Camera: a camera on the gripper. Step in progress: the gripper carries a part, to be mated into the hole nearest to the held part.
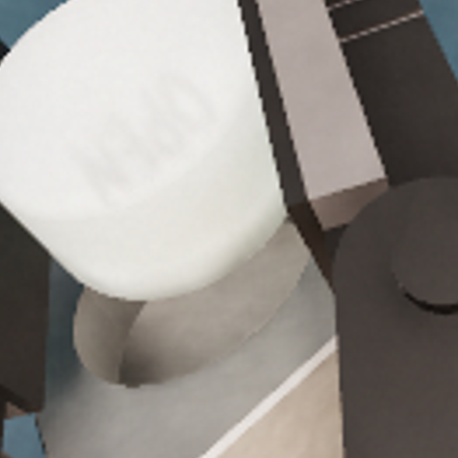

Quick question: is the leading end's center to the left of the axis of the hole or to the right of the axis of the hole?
Right
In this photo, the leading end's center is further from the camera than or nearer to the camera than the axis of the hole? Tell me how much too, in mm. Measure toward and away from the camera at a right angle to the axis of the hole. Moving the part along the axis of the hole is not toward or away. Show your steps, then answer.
Leading end at (171, 169), hole at (189, 263)
Gap along the axis ≈ 10.9 mm
Pushed straight in, it lands at (220, 237)
Its miss has a component of 1.6 px further from the camera
Scale that way ≈ 4.98 px/mm
Offset = 1.6 / 4.98 = 0.3 mm
=> 0.3 mm further
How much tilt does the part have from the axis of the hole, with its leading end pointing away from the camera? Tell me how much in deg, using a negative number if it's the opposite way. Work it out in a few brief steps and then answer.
If it were straight, the part would be seen about 63° from end-on
It's seen about 42° from end-on
Its tail end leans 63 - 42 = 21° nearer to the camera, so its leading end points further from the camera
=> +21
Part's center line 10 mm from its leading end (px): (132, 114)
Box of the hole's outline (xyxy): [74, 167, 315, 385]
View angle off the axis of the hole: 56°
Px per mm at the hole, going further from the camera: 5.0
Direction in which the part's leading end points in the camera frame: [0.40, 0.64, 0.66]
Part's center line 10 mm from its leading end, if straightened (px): (122, 99)
